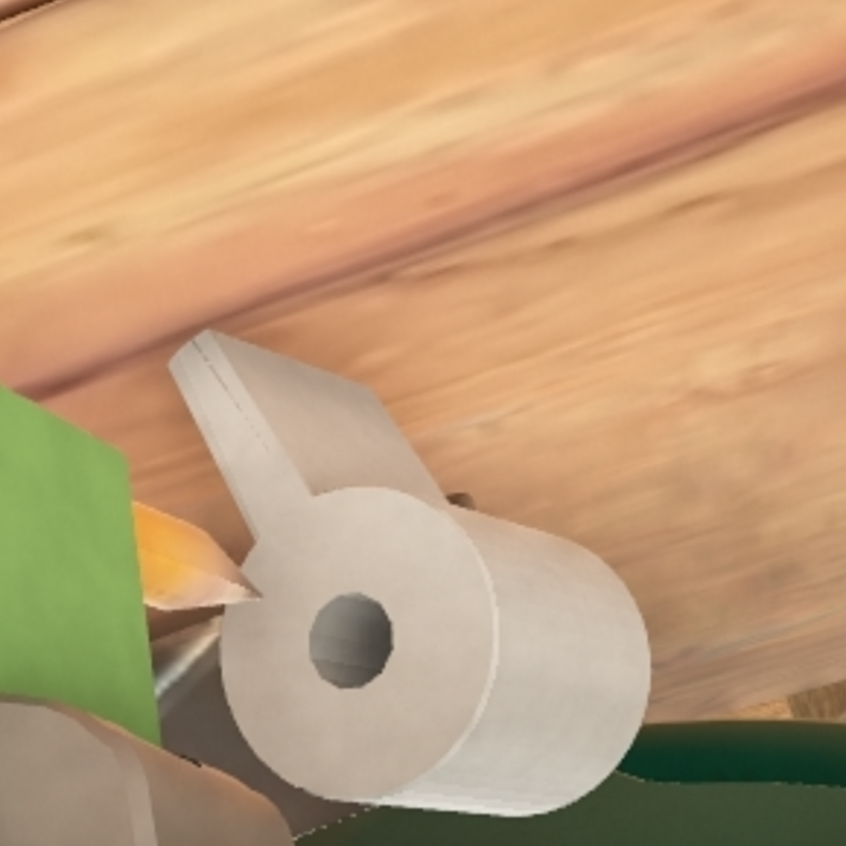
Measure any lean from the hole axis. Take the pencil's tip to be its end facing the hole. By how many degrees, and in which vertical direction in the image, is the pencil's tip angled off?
5° down
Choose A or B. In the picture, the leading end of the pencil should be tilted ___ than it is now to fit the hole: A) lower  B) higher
B
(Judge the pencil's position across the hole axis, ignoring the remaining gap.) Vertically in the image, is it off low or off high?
High
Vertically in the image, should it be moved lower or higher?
Lower
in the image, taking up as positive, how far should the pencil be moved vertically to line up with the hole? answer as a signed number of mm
-2 mm
